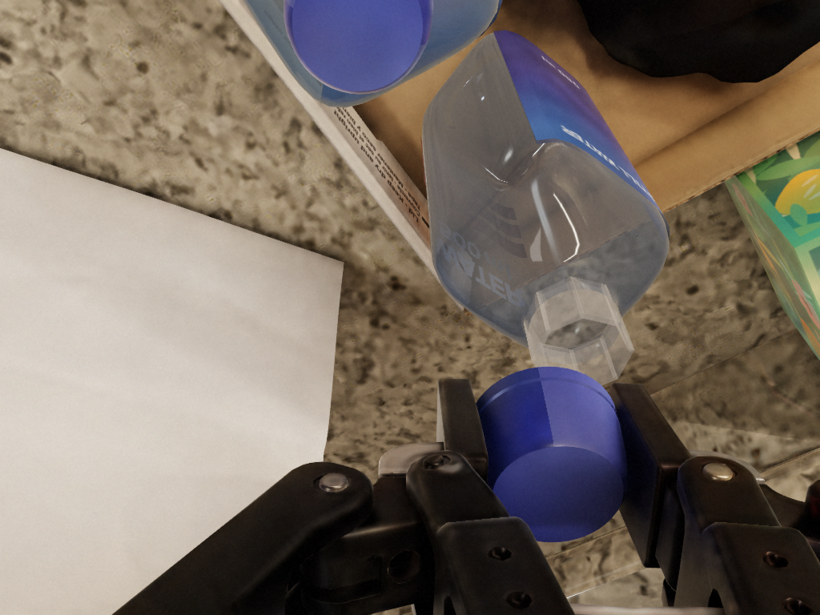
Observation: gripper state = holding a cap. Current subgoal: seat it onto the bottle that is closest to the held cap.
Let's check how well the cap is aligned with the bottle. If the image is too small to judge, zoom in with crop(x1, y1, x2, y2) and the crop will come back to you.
crop(320, 180, 730, 590)
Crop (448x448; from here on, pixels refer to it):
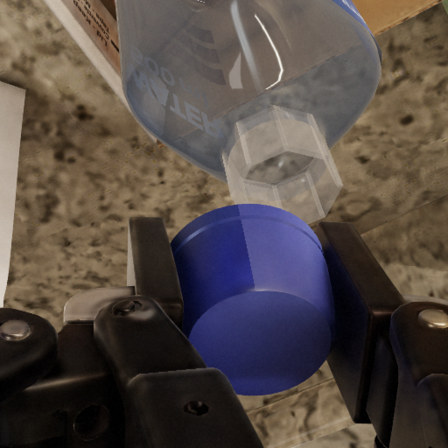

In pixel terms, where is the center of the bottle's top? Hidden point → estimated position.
(286, 190)

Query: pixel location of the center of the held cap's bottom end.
(241, 266)

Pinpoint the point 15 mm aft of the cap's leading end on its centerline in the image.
(253, 319)

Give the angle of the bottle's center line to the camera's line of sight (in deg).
40.2

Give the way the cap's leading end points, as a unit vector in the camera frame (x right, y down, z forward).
[0.01, -0.51, 0.86]

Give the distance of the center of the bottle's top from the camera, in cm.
20.2 cm

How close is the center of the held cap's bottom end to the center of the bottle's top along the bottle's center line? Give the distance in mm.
33.9 mm

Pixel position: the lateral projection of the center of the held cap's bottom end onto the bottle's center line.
(317, 295)

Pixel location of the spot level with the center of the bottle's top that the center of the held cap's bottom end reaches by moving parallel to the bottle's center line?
(221, 163)

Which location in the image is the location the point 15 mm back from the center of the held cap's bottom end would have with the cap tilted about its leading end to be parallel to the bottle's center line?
(253, 323)

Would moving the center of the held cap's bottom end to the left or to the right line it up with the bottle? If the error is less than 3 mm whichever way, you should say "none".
right

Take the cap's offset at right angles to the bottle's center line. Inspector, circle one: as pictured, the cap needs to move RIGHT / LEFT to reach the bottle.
Right

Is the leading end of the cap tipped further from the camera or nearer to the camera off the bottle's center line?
further

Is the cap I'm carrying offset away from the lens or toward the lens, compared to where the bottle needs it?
It's offset toward the lens.

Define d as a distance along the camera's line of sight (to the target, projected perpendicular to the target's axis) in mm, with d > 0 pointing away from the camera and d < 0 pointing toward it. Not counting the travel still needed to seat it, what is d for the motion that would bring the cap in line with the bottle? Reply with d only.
12.3

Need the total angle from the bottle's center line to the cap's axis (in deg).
4.2
